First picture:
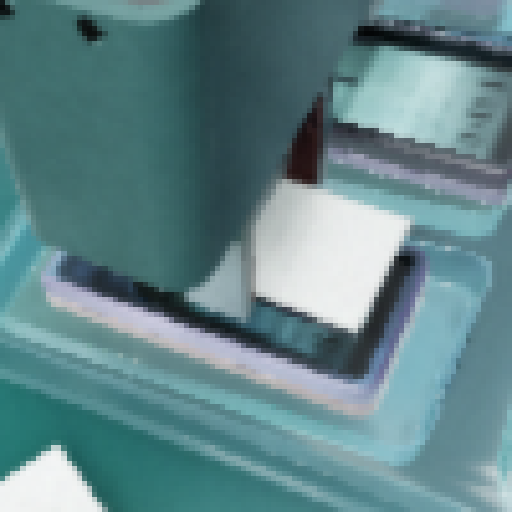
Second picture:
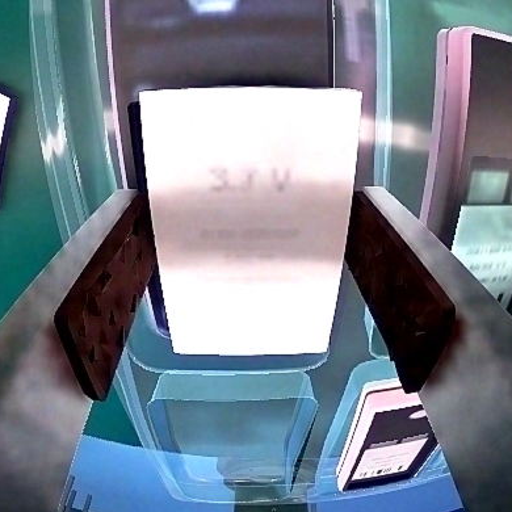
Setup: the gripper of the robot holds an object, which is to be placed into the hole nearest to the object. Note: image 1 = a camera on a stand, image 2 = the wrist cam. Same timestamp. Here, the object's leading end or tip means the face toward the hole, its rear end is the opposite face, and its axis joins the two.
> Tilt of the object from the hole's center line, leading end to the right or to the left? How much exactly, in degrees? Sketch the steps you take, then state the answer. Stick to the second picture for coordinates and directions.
Leading end at (250, 239)
10 mm back along its center line: (251, 263)
If it were straight, that would be at (249, 263)
The difference has a component of 1.8 px to the right
At about 5.02 px/mm, that's 1.8 / 5.02 = 0.4 mm
Its rear end leans asin(0.4 / 10) = 2° that way, so its leading end points to the left
So: left, 2 degrees
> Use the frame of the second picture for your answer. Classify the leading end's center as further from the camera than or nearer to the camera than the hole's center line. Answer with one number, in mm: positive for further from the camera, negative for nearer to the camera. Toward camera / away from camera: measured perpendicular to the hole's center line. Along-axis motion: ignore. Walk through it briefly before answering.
The second picture: leading end at (250, 239), hole at (227, 233)
The first picture: leading end at (271, 243), hole at (274, 279)
Let g be the gap along the axis, d the offset away from the second picture's camera, and s the offset to the right in the second picture
s ≈ 5.7 mm
In the second picture it looks 0.2 mm out along the axis: 0.47 g + 0.88 d - 0.06 s = 0.2
In the first picture it looks 10.5 mm out along the axis: 0.54 g - 0.45 d + 0.71 s = 10.5
Solving: g = 8.6 mm, d = -4.0 mm
So: -4.0
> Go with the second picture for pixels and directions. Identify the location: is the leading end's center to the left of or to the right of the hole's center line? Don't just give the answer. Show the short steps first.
Leading end at (250, 239), hole at (227, 233)
Gap along the axis ≈ 8.7 mm
Pushed straight in, it lands at (251, 222)
Its miss has a component of 22.9 px to the right
Scale that way ≈ 4.0 px/mm
Offset = 22.9 / 4.0 = 5.7 mm
So: right
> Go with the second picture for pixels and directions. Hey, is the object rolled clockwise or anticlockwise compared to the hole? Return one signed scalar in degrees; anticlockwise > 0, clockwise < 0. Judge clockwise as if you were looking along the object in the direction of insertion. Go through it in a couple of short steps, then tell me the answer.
Across its leading end, its midline runs from (159, 239) to (340, 238)
Matched to the hole, that would run from (160, 241) to (341, 235)
So it's rolled about 2° clockwise
So: -2
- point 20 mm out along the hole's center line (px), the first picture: (272, 241)
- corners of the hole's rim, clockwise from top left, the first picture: (197, 192), (416, 257), (363, 381), (137, 301)
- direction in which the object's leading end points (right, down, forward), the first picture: [0.20, 0.58, 0.79]
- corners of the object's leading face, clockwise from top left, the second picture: (145, 89), (355, 89), (323, 340), (176, 341)
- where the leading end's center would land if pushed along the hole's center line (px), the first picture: (272, 260)
